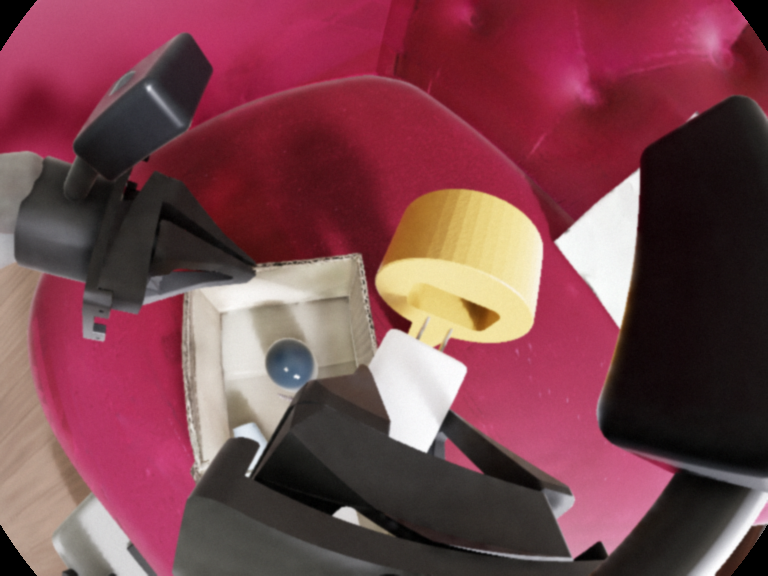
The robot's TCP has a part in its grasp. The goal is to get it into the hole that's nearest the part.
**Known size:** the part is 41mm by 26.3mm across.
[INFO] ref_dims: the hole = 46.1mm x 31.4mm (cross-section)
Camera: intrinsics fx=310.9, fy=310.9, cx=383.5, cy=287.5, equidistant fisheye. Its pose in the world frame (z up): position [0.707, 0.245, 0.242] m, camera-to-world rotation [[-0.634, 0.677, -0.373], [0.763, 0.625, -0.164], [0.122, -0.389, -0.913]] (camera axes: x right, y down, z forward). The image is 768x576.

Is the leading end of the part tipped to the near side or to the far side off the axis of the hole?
Near side
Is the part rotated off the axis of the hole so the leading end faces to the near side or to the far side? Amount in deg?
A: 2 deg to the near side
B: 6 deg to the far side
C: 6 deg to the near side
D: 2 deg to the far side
A
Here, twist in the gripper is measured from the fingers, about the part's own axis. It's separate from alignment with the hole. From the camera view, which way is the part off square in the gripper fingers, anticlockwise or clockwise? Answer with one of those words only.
anticlockwise
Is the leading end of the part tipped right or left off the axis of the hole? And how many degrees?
7 deg right
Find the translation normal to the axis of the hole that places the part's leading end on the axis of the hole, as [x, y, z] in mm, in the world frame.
[-1.2, 3.4, 0.4]
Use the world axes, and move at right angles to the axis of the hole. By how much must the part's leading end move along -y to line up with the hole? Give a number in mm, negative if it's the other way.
-3.4
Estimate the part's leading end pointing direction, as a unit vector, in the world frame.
[-0.98, -0.21, 0.07]
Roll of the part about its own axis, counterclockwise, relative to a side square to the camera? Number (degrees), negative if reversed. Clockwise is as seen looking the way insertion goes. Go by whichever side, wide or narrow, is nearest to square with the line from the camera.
-7
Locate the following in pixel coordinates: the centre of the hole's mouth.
(451, 309)
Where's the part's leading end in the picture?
(439, 323)
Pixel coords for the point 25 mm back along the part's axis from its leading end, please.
(417, 368)
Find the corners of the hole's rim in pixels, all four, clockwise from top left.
(415, 279), (505, 315), (479, 333), (404, 303)
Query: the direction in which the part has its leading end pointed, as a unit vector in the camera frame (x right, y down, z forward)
[0.47, -0.82, 0.34]
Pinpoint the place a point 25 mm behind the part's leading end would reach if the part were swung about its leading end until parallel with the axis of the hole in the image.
(423, 370)
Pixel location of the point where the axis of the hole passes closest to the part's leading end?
(446, 326)
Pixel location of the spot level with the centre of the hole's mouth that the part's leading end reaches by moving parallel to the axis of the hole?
(444, 306)
